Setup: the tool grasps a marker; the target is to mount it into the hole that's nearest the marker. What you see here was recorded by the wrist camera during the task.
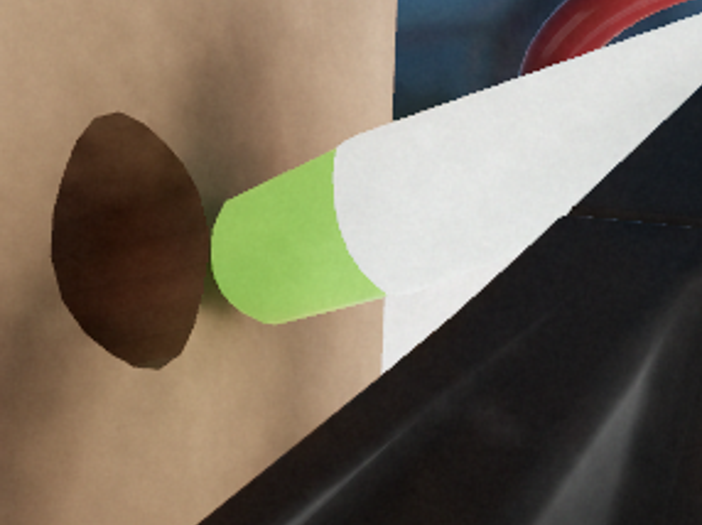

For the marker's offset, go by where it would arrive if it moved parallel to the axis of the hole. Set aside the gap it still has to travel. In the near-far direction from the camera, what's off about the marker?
It's too far from the camera.

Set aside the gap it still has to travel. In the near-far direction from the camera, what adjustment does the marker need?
Move it nearer the camera.

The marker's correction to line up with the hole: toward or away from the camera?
Toward

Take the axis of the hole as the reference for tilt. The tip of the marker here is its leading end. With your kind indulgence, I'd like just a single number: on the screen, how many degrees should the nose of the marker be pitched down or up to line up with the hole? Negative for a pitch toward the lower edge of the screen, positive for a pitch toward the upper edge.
+8°

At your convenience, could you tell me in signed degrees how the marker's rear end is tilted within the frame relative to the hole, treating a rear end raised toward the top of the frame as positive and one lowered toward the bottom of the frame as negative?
+8°

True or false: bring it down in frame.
False

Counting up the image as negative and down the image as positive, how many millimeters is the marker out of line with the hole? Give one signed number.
+3.3 mm
